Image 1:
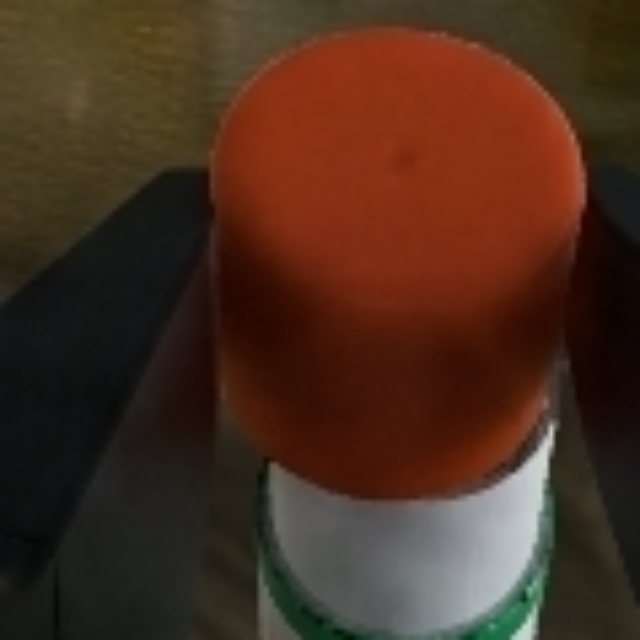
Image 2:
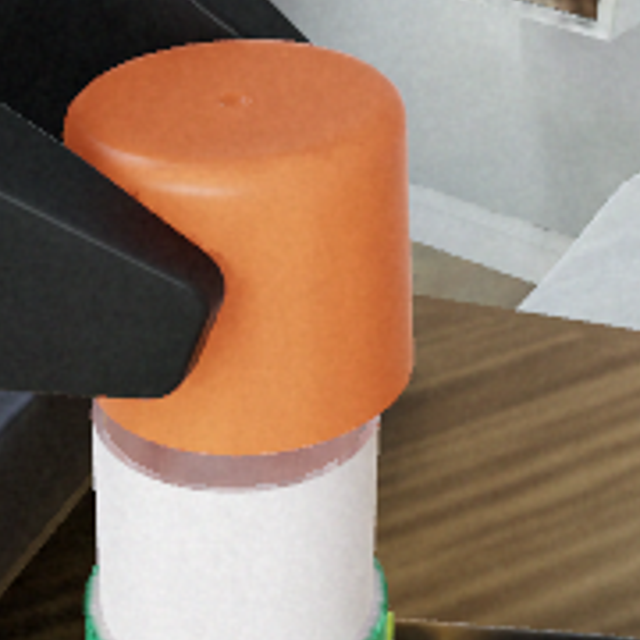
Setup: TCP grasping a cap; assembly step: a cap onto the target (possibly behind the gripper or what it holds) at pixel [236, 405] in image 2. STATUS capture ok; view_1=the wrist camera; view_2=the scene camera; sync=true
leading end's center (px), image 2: (252, 364)
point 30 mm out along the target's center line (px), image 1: (433, 96)
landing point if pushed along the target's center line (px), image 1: (383, 366)
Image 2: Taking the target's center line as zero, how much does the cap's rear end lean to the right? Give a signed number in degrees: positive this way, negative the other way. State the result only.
-3
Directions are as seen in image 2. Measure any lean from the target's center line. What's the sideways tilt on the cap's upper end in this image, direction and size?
Left, 3°
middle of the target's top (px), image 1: (414, 369)
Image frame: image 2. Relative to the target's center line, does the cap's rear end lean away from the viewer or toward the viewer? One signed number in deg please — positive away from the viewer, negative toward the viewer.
1
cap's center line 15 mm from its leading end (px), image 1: (392, 227)
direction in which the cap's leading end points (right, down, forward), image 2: [0.02, 0.88, 0.48]
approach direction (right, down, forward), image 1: [-0.01, 0.78, 0.62]
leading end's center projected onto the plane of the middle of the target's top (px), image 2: (252, 390)
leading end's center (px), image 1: (384, 346)
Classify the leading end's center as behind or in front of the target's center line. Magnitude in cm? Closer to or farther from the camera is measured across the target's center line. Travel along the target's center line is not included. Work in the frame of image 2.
0.21 cm behind
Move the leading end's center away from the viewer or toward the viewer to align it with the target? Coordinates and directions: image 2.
toward
